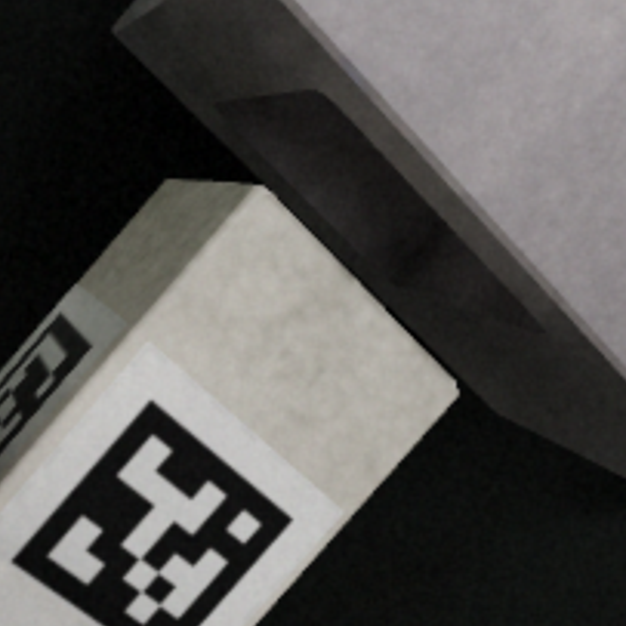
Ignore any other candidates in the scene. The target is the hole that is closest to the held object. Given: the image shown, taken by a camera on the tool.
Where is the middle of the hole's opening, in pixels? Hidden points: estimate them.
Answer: x=363, y=208
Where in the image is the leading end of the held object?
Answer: x=303, y=272
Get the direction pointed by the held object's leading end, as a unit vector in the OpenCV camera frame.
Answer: [0.65, -0.76, -0.04]
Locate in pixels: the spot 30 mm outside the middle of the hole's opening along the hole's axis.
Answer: x=178, y=419
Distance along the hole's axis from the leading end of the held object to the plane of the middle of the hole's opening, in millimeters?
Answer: 9 mm
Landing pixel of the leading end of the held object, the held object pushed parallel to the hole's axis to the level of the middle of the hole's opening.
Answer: x=360, y=207
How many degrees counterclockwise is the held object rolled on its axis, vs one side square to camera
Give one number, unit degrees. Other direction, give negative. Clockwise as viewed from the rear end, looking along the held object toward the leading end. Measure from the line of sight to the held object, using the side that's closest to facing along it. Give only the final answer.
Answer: -23
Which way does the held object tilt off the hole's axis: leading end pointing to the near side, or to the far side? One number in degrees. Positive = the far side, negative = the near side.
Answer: +3
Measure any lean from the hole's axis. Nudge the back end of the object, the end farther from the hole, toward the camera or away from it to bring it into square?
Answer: Away from it
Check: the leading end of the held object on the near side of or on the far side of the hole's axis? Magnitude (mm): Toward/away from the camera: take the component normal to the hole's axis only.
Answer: far side, 1 mm
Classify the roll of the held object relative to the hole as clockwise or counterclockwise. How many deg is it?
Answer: clockwise, 1°
